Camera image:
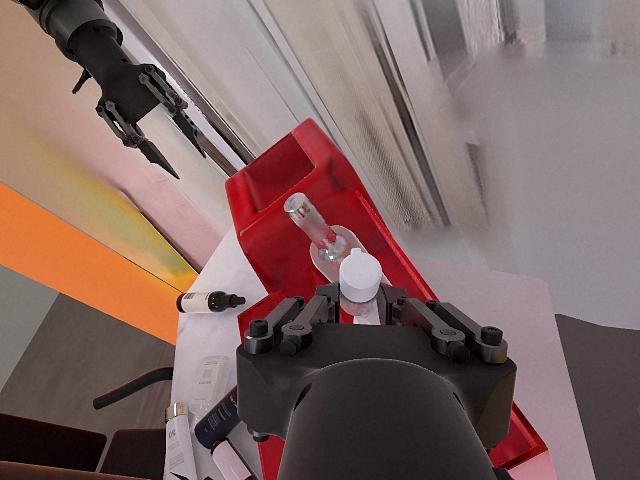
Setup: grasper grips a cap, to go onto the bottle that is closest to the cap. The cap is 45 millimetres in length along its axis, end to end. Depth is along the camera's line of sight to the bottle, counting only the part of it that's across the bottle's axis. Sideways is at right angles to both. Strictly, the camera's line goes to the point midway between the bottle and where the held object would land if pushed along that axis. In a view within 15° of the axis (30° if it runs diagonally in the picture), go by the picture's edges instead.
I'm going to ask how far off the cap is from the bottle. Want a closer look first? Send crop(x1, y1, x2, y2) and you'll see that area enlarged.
crop(280, 250, 400, 370)
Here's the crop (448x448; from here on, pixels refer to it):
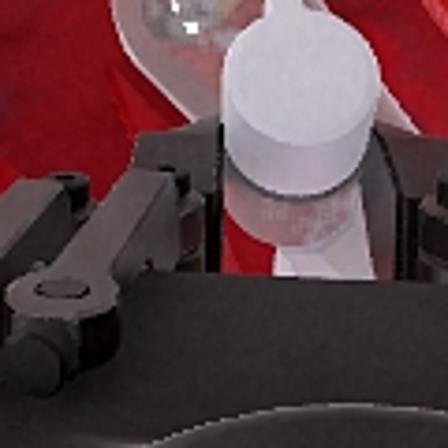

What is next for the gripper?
Swing the cap's rear end 16° to the left and 23° further from the camera, pivoting on its lower end. Then push it straight on.
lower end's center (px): (287, 181)
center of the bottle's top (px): (309, 206)
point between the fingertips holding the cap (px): (289, 131)
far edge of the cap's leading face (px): (248, 128)
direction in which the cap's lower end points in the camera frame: [0.04, 0.51, 0.86]
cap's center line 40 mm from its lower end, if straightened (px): (184, 70)
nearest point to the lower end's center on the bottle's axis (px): (289, 184)
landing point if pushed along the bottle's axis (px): (308, 203)
